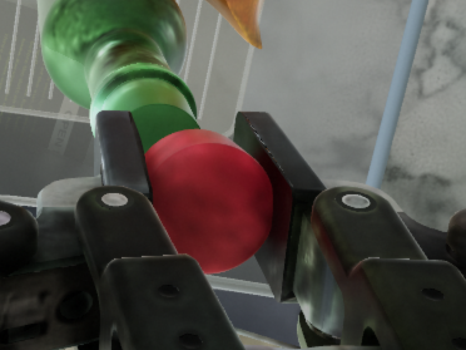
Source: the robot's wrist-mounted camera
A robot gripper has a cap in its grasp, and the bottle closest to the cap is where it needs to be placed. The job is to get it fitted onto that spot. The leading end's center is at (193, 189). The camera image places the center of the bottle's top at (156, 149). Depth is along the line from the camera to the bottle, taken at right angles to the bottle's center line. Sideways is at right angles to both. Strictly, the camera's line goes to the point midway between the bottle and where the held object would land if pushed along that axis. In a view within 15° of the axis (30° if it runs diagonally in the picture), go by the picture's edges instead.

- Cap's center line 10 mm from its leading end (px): (205, 204)
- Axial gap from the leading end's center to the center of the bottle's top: 0.0222 m
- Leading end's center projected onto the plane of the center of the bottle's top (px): (172, 144)

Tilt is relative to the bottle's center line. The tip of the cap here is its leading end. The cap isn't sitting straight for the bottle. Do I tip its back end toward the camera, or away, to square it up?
Away

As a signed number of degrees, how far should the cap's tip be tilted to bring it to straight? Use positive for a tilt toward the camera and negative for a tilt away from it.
+9°

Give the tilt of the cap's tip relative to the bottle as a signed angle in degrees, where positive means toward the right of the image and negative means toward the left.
-5°

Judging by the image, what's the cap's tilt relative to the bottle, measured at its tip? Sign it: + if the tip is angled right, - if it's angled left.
-5°
